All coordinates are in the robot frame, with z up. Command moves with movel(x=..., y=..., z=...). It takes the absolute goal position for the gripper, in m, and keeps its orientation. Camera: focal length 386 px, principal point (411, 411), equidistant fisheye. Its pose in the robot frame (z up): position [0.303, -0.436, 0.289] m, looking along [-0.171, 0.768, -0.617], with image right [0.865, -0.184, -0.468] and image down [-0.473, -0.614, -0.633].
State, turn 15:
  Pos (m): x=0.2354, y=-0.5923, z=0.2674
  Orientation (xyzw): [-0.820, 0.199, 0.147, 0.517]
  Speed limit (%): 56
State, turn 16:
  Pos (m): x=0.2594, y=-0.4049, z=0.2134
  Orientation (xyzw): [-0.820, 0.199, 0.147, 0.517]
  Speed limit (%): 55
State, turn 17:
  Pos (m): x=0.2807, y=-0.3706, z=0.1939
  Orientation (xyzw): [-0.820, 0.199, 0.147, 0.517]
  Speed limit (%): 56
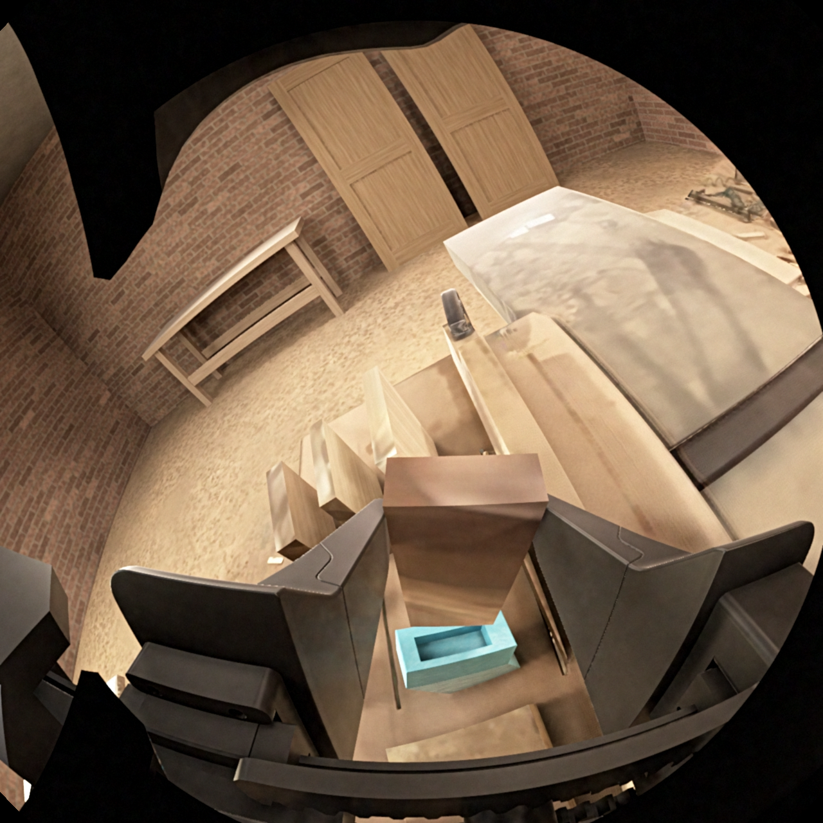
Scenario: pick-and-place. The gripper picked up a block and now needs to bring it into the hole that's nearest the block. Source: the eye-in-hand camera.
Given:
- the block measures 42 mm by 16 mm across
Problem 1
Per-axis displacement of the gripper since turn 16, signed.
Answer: x=0.0213, y=0.0343, z=-0.0195

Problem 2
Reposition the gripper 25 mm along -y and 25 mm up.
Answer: movel(x=0.2807, y=-0.3956, z=0.2189)

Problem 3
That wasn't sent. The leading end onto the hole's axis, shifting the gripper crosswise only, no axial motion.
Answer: movel(x=0.2836, y=-0.3722, z=0.1925)
